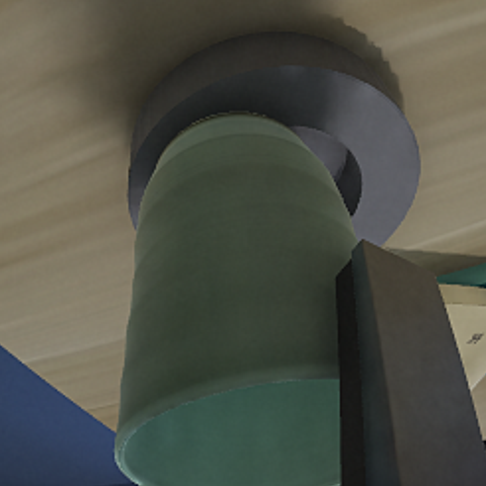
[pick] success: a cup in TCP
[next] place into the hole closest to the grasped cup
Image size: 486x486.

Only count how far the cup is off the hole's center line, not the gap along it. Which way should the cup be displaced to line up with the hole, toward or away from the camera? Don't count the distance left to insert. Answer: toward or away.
away

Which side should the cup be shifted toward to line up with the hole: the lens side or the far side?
the far side

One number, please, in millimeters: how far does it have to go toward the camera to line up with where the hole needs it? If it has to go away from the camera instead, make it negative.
-20.5 mm

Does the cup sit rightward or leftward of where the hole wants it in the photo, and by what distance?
Leftward, 16.1 mm
